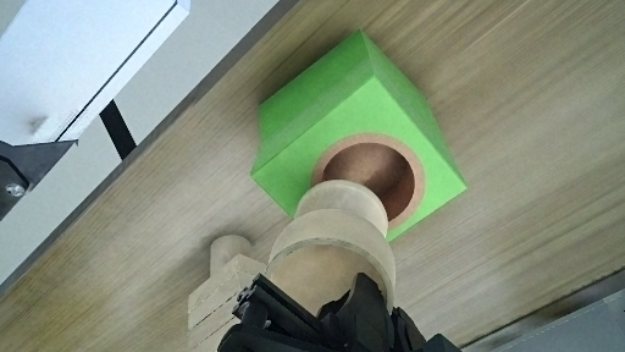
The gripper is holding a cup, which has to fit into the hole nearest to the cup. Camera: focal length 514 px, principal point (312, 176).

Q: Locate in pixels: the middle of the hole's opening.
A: (367, 186)
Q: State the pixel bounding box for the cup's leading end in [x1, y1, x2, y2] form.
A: [294, 179, 387, 262]
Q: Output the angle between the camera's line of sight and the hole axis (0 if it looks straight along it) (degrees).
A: 27°
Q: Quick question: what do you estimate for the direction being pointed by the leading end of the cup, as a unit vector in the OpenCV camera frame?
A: [0.13, -0.38, 0.92]
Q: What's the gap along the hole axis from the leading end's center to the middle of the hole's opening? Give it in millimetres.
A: 11.6 mm
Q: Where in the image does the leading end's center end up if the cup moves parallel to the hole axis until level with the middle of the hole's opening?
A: (340, 209)
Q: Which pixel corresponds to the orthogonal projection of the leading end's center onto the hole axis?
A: (368, 197)
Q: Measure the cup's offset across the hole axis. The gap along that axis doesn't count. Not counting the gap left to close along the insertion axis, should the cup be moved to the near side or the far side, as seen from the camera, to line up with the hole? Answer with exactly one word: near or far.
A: near
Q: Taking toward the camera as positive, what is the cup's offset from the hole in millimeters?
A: -11.5 mm
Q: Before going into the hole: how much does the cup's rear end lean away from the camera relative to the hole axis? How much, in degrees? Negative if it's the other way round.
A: -3
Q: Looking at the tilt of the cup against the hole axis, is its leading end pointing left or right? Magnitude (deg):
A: right, 5°
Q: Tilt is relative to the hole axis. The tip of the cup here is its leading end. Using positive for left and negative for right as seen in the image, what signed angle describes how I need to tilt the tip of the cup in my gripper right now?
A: 5°
